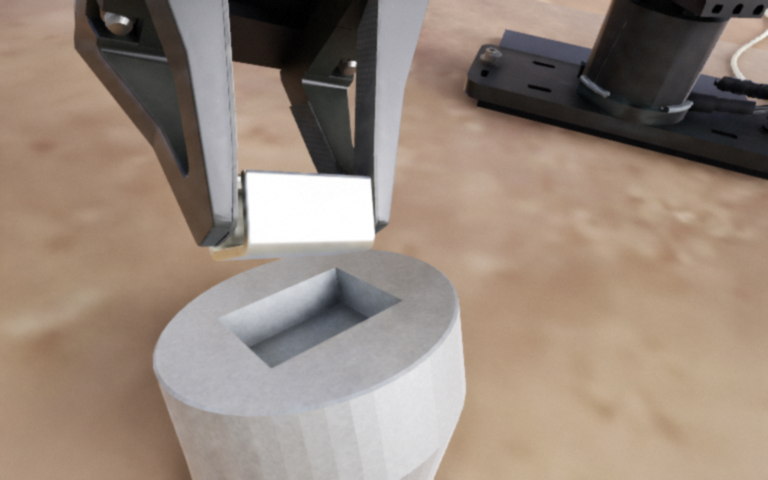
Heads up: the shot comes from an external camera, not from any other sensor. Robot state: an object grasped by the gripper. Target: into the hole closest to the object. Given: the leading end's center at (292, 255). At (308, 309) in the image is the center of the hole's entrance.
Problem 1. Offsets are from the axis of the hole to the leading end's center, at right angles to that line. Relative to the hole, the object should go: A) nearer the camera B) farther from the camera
B

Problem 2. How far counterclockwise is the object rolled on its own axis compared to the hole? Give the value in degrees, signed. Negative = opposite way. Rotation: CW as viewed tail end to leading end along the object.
0

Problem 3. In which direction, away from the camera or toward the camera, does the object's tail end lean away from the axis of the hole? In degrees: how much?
24° away

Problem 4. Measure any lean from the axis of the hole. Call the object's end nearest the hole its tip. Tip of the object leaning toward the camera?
Yes

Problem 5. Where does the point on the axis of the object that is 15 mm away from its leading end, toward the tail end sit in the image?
(288, 194)

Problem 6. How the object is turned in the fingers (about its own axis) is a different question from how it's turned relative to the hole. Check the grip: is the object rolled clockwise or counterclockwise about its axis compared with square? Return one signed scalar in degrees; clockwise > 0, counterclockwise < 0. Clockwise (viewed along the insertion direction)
-2

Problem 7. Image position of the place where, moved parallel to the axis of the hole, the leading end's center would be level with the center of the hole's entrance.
(305, 314)

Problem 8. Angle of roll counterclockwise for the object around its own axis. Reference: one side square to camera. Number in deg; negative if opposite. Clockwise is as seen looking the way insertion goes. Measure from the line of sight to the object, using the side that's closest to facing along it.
26

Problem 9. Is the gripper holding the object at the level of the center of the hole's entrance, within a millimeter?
no

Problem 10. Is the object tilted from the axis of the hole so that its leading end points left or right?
left

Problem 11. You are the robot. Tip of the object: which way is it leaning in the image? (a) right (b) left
b
